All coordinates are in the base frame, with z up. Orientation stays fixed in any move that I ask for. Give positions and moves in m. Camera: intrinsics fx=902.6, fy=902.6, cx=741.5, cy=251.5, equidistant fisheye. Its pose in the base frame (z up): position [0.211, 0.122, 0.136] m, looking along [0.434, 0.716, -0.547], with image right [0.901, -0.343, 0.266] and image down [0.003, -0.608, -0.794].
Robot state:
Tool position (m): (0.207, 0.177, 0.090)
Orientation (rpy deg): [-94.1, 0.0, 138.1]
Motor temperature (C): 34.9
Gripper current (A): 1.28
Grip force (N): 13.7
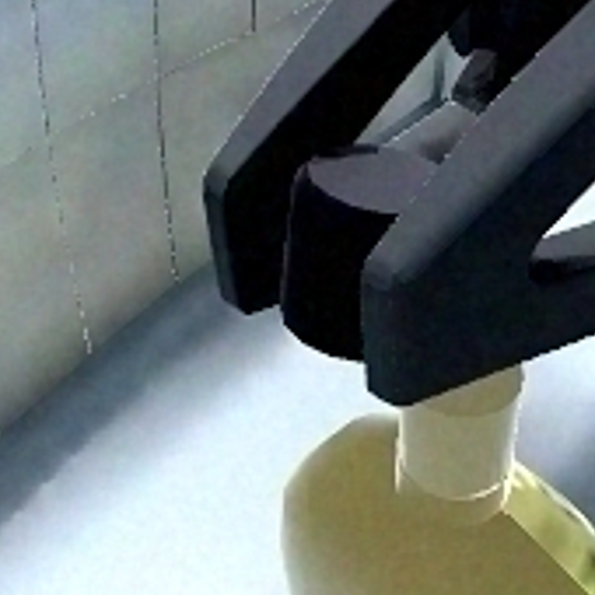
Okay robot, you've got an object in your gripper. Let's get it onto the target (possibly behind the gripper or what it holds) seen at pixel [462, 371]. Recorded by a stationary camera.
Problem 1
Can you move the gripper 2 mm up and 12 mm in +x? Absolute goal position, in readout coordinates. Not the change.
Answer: (0.219, 0.177, 0.092)
